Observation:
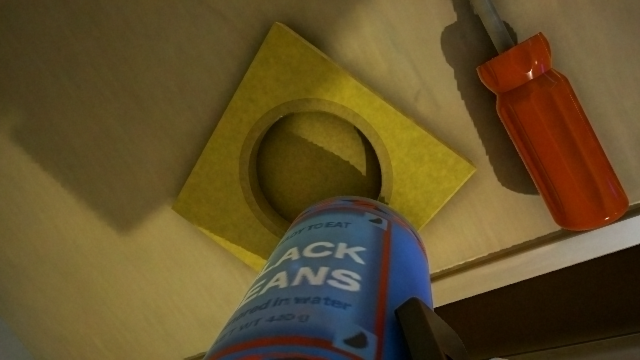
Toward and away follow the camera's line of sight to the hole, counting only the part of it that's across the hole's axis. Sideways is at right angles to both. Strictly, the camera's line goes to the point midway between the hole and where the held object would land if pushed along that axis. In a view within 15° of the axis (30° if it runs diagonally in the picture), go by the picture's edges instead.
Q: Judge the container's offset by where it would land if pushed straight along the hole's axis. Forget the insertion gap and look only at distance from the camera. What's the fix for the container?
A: Move it toward the camera.
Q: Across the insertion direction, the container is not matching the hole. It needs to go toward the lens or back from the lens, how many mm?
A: Toward the lens, 24 mm.
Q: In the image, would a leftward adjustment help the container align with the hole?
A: Yes
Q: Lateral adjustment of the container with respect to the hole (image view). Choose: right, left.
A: Left
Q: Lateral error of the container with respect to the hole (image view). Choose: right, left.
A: Right
